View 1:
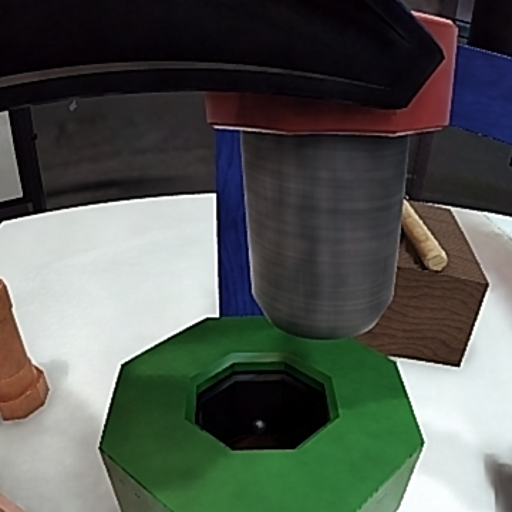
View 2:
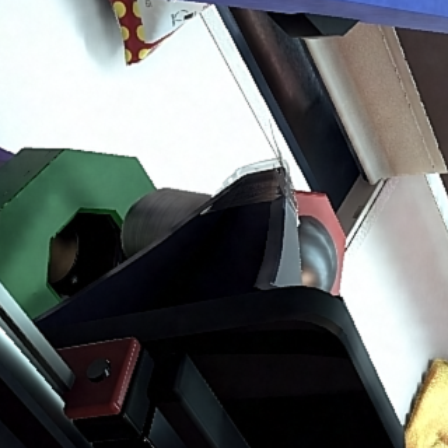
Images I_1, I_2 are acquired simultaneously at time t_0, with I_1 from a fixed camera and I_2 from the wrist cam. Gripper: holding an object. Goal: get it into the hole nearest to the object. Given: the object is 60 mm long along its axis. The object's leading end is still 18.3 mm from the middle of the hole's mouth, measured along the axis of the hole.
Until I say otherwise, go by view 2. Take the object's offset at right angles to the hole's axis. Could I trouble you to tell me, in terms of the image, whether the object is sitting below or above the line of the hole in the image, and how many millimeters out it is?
Above, 11 mm
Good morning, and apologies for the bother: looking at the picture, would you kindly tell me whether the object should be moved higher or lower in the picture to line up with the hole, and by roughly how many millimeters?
Lower, by 11 mm
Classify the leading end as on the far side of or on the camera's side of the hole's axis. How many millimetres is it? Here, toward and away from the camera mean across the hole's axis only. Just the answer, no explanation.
Far side, 4 mm
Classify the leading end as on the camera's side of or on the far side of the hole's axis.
Far side
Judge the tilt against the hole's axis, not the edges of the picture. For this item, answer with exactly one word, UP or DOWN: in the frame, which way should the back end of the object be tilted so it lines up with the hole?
UP
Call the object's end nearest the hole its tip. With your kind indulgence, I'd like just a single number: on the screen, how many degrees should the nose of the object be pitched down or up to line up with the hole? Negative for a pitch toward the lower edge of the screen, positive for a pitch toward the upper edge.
-3°
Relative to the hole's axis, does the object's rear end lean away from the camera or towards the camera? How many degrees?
Towards, 3°
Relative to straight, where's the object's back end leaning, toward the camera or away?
It's leaning toward the camera.
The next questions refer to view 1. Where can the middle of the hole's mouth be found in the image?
(261, 395)
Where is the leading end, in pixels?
(322, 309)
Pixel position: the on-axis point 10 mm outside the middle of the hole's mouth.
(262, 356)
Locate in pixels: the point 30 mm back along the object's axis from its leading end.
(324, 152)
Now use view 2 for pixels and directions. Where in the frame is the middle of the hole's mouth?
(92, 260)
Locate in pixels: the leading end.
(152, 231)
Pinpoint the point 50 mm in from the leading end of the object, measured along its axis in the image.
(289, 264)
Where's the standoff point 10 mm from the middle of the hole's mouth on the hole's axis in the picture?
(114, 265)
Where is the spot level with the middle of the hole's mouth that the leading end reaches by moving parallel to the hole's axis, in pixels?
(110, 225)
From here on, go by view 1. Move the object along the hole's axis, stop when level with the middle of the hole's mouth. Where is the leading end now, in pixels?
(313, 384)
